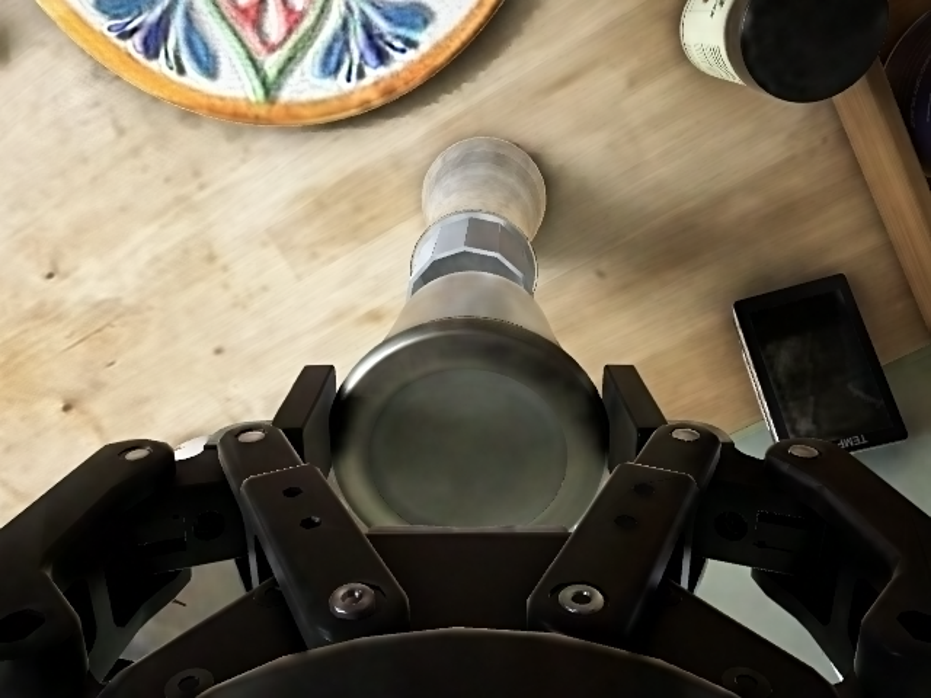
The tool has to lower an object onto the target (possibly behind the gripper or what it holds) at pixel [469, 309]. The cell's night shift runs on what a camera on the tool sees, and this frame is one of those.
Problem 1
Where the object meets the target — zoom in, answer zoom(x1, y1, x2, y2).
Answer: zoom(270, 190, 640, 560)
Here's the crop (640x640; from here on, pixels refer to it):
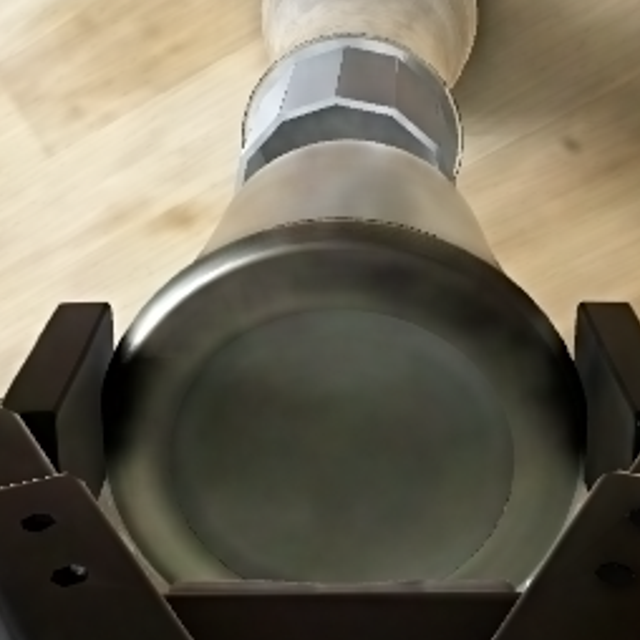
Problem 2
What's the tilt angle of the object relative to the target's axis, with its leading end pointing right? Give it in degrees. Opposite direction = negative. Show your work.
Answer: Leading end at [349, 270]
50 mm back along its center line: [343, 415]
If it were straight, that would be at [334, 410]
The difference has a component of 9.5 px right
At about 7.2 px/mm, that's 9.5 / 7.2 = 1.3 mm
Its rear end leans asin(1.3 / 50) = 1° that way, so its leading end points left
Final answer: -1
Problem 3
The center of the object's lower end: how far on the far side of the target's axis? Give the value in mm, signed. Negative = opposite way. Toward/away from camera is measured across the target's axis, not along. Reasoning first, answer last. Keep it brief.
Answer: Leading end at [349, 270], target at [343, 206]
Gap along the axis ≈ 21.3 mm
Pushed straight on, it lands at [353, 226]
Its miss has a component of 18.5 px farther from the camera
Scale that way ≈ 4.98 px/mm
Offset = 18.5 / 4.98 = 3.7 mm
Final answer: 3.7
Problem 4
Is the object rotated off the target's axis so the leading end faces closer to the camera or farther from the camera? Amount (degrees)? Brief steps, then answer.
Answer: If it were straight, the object would be seen about 23° from end-on
It's seen about 24° from end-on
Its rear end leans 24 - 23 = 1° farther from the camera, so its leading end points closer to the camera
Final answer: 1° closer
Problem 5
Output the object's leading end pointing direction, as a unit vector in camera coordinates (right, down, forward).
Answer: [0.02, -0.40, 0.91]
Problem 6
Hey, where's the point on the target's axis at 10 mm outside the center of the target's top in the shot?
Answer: [341, 226]
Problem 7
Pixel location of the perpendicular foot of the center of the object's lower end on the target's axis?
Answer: [338, 249]
